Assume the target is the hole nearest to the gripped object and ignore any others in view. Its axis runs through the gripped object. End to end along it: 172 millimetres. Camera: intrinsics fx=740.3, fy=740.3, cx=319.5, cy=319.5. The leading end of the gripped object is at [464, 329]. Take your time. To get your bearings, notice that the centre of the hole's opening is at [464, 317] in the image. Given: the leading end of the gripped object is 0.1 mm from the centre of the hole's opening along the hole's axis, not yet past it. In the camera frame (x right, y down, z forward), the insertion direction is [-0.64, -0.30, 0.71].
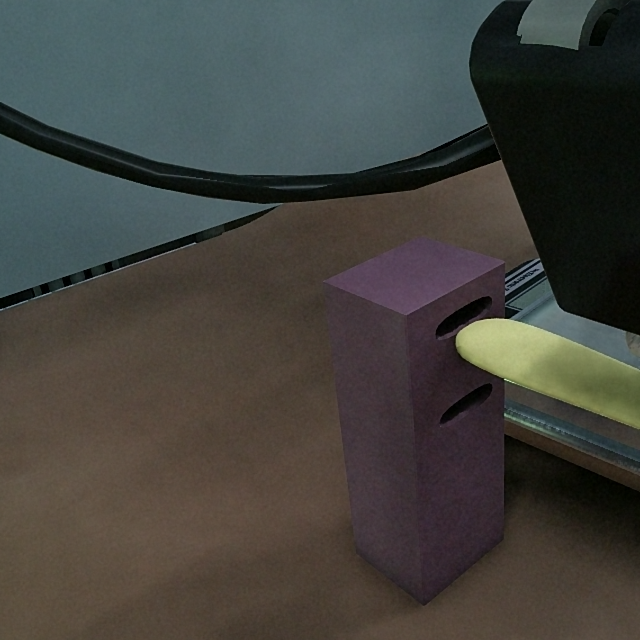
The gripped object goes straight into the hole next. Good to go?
No. Shift the gripped object 3 mm up in the image and 2 mm towards the camera. Then guide it straight in.
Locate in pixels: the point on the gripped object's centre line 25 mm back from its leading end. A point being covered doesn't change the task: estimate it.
[539, 360]
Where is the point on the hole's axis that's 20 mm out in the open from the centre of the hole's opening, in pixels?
[524, 340]
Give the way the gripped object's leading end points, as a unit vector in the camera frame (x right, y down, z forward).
[-0.64, -0.30, 0.71]
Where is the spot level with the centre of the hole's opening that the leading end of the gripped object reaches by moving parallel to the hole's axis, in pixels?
[464, 329]
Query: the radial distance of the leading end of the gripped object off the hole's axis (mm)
4
